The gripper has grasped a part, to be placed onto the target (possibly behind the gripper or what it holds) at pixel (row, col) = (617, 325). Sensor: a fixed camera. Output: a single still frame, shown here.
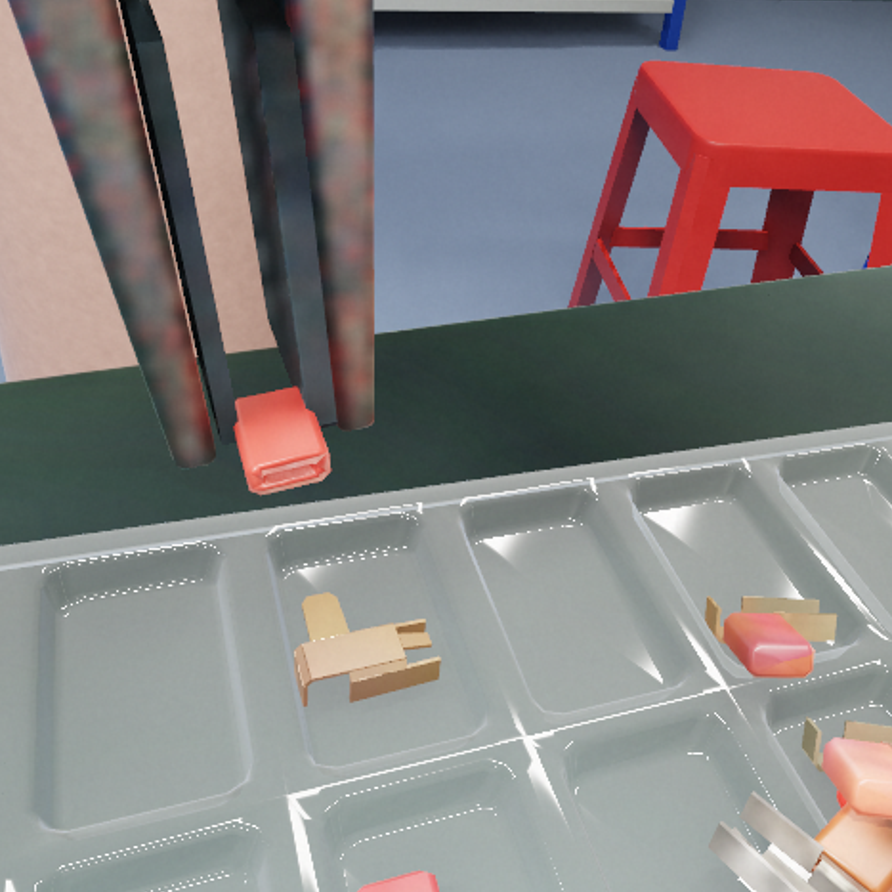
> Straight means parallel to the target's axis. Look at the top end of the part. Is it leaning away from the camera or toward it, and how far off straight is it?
Toward the camera, 3 degrees
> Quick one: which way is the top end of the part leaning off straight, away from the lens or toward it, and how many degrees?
Toward the lens, 3°
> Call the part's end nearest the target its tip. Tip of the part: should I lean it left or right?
Left.
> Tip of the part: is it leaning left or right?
Right.
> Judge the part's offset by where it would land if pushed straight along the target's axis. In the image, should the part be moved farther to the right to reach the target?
Yes
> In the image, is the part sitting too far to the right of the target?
No
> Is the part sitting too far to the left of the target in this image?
Yes
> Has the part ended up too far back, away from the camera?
No
